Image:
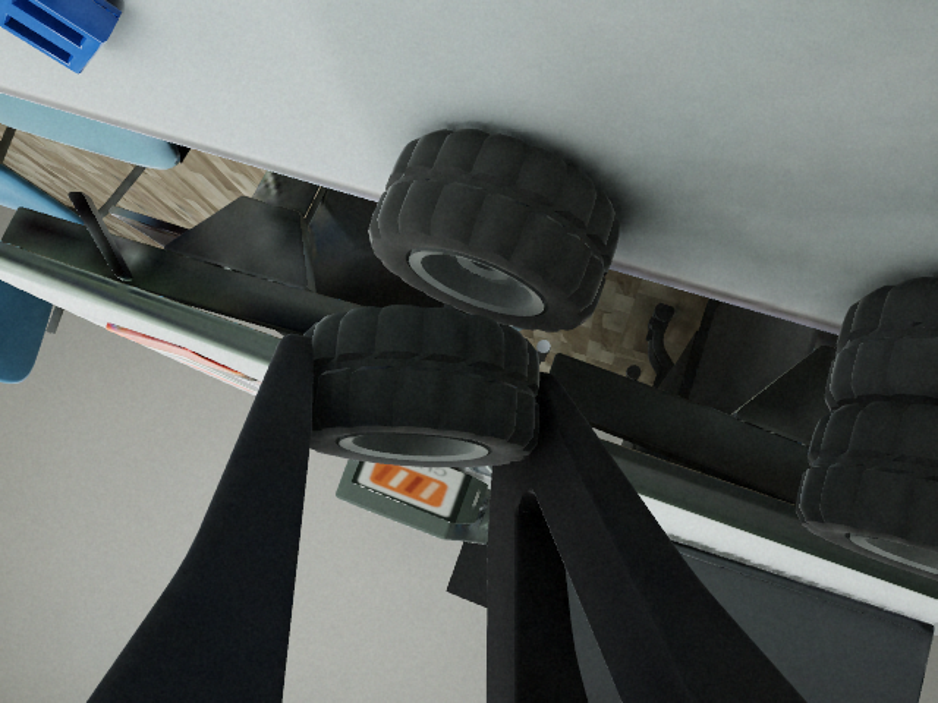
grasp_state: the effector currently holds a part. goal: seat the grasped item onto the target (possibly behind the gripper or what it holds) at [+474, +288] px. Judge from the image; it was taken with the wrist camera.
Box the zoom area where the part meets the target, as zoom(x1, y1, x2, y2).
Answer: zoom(240, 90, 720, 570)
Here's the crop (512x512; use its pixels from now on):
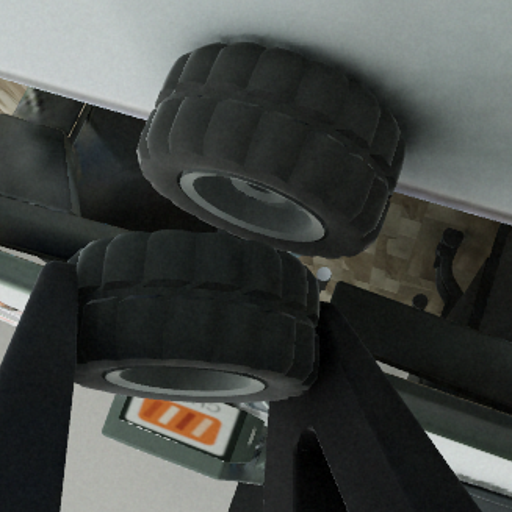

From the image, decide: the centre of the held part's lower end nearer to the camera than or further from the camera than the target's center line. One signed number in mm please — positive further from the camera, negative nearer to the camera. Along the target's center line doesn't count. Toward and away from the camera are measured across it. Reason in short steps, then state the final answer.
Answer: Leading end at (193, 271), target at (250, 212)
Gap along the axis ≈ 8.5 mm
Pushed straight on, it lands at (218, 208)
Its miss has a component of 7.8 px further from the camera
Scale that way ≈ 2.33 px/mm
Offset = 7.8 / 2.33 = 3.3 mm
Answer: +3.3

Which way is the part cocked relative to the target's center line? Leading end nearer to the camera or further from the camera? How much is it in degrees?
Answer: further, 8°

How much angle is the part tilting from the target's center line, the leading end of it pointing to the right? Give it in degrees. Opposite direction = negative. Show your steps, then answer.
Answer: Leading end at (193, 271)
10 mm back along its center line: (187, 352)
If it were straight, that would be at (163, 348)
The difference has a component of 24.4 px to the right
At about 8.56 px/mm, that's 24.4 / 8.56 = 2.9 mm
Its rear end leans asin(2.9 / 10) = 17° that way, so its leading end points to the left
Answer: -17

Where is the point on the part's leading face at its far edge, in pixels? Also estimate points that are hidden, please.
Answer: (187, 304)

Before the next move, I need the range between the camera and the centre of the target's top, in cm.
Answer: 8.7 cm

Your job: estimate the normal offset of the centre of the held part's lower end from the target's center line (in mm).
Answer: 5.1 mm
